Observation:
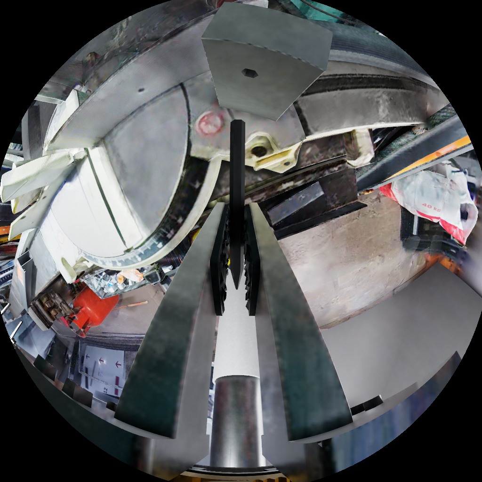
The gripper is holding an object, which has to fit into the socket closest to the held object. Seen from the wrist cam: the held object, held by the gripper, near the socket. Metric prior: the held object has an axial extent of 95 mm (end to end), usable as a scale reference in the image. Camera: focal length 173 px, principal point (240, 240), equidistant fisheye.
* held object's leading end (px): (237, 121)
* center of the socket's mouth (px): (249, 73)
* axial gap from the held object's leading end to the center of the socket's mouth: 31 mm
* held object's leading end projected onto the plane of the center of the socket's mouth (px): (253, 76)

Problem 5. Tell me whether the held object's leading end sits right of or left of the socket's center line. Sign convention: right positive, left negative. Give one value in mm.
2

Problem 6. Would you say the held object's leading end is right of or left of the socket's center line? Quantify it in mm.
right, 2 mm
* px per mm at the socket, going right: 1.8
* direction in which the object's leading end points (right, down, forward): [0.01, -0.96, -0.27]

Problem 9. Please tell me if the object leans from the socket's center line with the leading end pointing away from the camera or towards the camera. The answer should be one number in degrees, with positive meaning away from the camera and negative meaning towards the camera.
9.2
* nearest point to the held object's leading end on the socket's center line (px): (233, 119)

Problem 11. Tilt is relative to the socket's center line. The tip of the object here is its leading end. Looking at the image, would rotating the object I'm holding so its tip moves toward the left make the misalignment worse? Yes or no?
Yes
